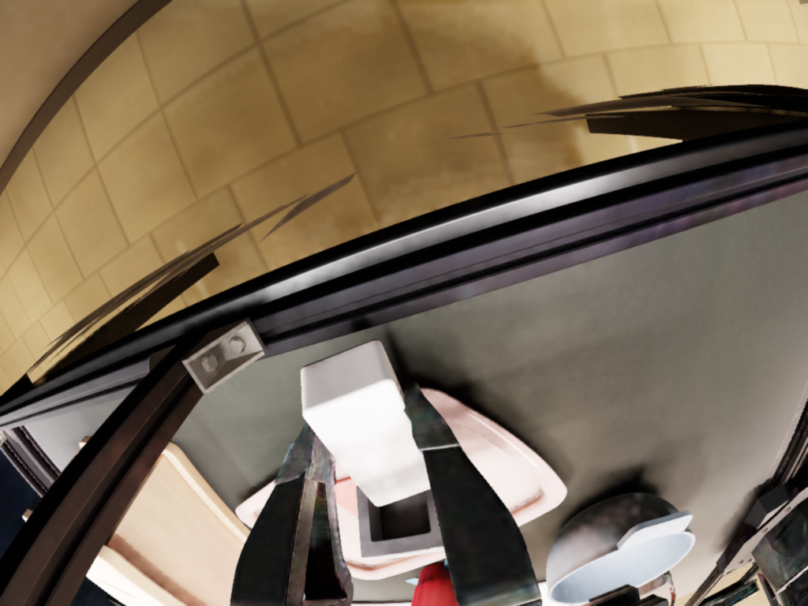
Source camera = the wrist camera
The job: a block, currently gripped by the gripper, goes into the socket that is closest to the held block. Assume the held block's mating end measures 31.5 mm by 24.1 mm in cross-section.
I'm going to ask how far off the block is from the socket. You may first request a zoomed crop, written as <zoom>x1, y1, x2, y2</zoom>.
<zoom>160, 280, 480, 600</zoom>
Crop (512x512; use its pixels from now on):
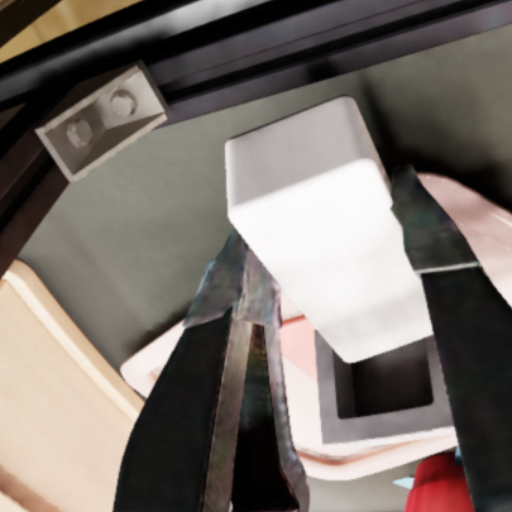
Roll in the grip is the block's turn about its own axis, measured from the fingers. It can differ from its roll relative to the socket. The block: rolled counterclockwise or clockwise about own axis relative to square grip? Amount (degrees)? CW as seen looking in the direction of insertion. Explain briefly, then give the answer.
Across its leading end, its midline runs from (339,332) to (438,296)
Square in the fingers, that would run from (338,324) to (440,303)
So it's rolled about 10° counterclockwise
So: 10° counterclockwise
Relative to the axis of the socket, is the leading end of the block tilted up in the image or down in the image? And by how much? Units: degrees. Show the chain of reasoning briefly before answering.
Leading end at (388,314)
50 mm back along its center line: (327,214)
If it were straight, that would be at (280,268)
The difference has a component of 66.8 px up in the image
At about 4.28 px/mm, that's 66.8 / 4.28 = 15.6 mm
Its back end leans asin(15.6 / 50) = 18° that way, so its leading end points down in the image
So: 18° down
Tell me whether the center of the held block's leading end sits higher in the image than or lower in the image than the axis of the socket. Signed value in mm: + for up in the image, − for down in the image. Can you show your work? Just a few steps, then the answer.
Leading end at (388,314), socket at (379,373)
Gap along the axis ≈ 7.3 mm
Pushed straight in, it lands at (400,319)
Its miss has a component of 58.0 px up in the image
Scale that way ≈ 3.24 px/mm
Offset = 58.0 / 3.24 = 17.9 mm
So: 17.9
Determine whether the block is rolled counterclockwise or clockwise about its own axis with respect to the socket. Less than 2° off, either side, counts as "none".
counterclockwise
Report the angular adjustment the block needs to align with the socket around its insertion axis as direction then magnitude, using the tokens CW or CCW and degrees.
CW 14
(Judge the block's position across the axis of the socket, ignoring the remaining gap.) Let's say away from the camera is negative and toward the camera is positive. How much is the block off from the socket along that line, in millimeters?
+0.8 mm
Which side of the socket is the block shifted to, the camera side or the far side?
The camera side, 0.8 mm.
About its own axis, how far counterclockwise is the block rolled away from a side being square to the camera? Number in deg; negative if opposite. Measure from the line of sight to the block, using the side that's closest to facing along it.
-12
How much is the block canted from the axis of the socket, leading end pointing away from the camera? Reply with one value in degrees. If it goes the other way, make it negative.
6
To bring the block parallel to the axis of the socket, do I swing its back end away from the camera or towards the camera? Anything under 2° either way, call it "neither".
away
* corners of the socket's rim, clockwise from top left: (331,345), (422,323), (434,404), (337,420)
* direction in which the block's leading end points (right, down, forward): [0.28, 0.79, 0.54]
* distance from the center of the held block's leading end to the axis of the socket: 17.9 mm
